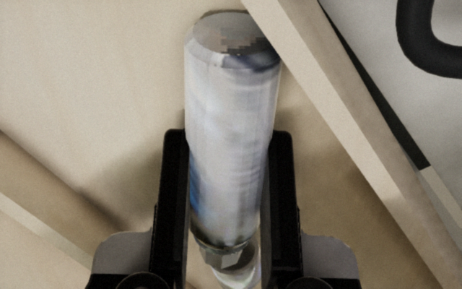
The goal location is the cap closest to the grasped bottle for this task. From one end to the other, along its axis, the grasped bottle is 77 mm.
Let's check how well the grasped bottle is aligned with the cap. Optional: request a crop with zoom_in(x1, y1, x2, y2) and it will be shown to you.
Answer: zoom_in(110, 109, 290, 289)
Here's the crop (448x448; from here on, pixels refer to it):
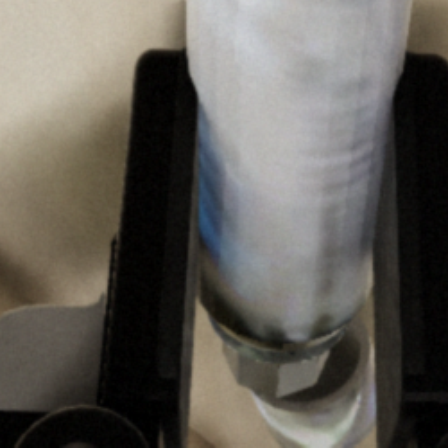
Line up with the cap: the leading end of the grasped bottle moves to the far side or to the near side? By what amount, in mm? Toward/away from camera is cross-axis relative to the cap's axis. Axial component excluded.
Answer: 4 mm to the far side
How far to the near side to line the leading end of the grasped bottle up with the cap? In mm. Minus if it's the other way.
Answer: -4
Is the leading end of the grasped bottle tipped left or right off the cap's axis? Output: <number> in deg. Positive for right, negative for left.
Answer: -15
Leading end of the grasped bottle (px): (275, 352)
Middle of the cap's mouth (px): (305, 352)
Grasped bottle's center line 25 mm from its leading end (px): (284, 219)
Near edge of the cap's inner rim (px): (323, 398)
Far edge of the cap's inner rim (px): (288, 309)
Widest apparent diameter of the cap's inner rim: 112 px
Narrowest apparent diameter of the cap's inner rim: 94 px
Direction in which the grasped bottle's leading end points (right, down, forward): [-0.05, 0.74, 0.67]
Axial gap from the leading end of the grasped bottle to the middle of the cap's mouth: 8 mm
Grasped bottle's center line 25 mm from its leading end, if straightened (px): (228, 232)
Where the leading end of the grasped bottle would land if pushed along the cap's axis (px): (289, 386)
